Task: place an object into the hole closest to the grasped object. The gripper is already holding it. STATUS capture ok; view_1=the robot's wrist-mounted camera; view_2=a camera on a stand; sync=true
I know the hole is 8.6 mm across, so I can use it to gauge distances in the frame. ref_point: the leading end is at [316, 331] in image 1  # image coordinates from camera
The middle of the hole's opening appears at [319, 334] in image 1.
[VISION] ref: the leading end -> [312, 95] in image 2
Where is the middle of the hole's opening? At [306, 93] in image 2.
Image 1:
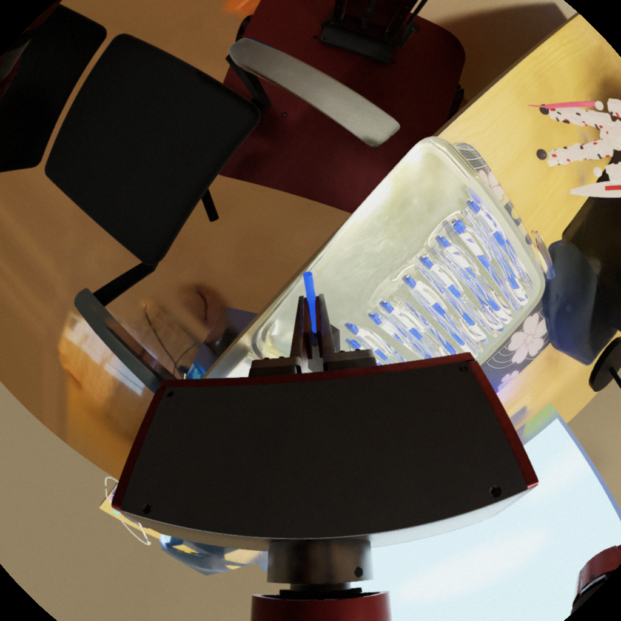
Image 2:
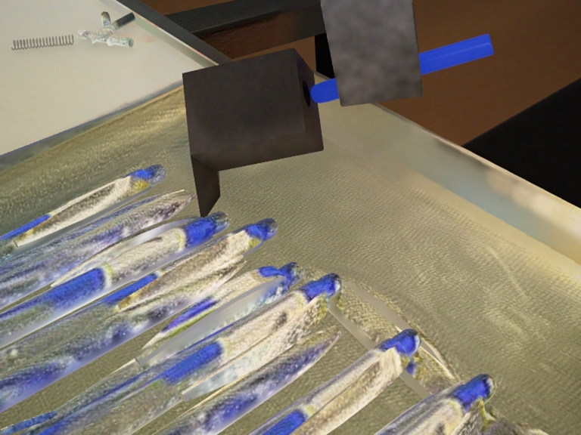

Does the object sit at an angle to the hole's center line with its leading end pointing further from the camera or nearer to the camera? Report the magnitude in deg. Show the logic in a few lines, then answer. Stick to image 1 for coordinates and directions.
Leading end at [316, 331]
50 mm back along its center line: [308, 281]
If it were straight, that would be at [310, 278]
The difference has a component of 2.6 px nearer to the camera
At about 0.8 px/mm, that's 2.6 / 0.8 = 3.2 mm
Its rear end leans asin(3.2 / 50) = 4° that way, so its leading end points further from the camera
Answer: 4° further
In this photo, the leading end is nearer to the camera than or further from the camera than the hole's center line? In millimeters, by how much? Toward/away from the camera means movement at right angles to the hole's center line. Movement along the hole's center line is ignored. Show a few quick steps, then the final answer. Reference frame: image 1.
Image 1: leading end at [316, 331], hole at [319, 334]
Image 2: leading end at [312, 95], hole at [306, 93]
Let g be the gap along the axis, d the offset away from image 1's camera, and s the offset to the right in image 1
s ≈ -2.0 mm
In image 1 it looks 2.5 mm out along the axis: 0.72 g + 0.7 d = 2.5
In image 2 it looks 1.0 mm across the axis (down is positive): 0.85 d + 0.53 s = 1.0
Solving: g = 1.1 mm, d = 2.4 mm
Answer: 2.4 mm further
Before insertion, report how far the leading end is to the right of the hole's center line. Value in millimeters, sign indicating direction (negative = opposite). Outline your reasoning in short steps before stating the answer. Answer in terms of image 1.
Leading end at [316, 331], hole at [319, 334]
Gap along the axis ≈ 1.0 mm
Pushed straight in, it lands at [316, 332]
Its miss has a component of 2.6 px to the left
Scale that way ≈ 1.26 px/mm
Offset = 2.6 / 1.26 = 2.1 mm
Answer: -2.1
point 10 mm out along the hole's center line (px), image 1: [318, 324]
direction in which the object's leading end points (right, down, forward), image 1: [0.11, 0.72, 0.68]
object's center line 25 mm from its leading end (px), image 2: [389, 73]
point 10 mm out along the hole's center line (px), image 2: [337, 86]
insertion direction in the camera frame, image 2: [-0.95, 0.17, 0.25]
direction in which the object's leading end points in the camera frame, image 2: [-0.93, 0.23, 0.27]
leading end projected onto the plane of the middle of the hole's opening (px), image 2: [309, 96]
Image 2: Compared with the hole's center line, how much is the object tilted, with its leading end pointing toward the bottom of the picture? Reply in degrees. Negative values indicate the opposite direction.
4
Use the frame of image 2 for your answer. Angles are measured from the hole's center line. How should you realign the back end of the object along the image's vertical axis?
Tilt it down
